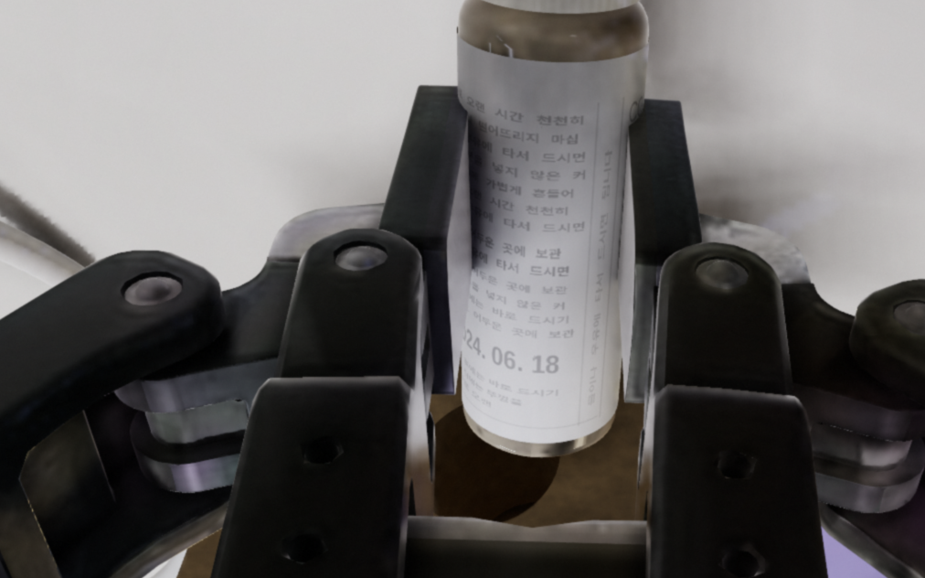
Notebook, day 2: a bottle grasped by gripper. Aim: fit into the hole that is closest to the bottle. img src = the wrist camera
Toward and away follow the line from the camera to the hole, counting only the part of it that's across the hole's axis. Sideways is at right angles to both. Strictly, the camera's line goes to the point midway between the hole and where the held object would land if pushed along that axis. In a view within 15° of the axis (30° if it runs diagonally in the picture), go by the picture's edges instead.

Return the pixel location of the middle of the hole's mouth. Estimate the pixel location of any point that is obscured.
(486, 459)

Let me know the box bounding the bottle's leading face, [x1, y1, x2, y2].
[464, 372, 614, 462]

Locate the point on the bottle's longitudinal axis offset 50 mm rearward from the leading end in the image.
(550, 102)

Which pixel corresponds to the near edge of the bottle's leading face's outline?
(566, 460)

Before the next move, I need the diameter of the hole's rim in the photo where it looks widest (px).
150 px

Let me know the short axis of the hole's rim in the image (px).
123 px

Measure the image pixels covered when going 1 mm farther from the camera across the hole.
4.8

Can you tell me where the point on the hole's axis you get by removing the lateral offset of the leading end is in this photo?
(461, 404)

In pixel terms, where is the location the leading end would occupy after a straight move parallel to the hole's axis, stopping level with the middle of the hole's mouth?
(559, 469)

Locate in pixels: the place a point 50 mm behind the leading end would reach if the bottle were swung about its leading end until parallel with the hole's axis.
(456, 182)

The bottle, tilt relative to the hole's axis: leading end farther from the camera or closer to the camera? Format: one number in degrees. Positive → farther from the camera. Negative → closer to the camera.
-15

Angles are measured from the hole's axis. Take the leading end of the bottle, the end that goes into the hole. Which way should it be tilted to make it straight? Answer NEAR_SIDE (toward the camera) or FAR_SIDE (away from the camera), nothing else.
FAR_SIDE

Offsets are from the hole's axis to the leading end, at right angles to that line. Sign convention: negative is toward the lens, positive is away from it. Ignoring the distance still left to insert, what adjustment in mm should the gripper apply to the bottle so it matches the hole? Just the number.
7.6

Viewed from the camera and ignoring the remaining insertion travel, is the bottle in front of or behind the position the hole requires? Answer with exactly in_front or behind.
in_front

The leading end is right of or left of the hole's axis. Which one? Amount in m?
right, 0.0106 m

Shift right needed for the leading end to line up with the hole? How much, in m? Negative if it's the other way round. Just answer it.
-0.0106

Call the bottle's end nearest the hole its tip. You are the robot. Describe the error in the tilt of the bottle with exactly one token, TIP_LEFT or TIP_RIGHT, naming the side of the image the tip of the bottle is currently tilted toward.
TIP_LEFT

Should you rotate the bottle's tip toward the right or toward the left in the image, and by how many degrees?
Toward the right, 18°
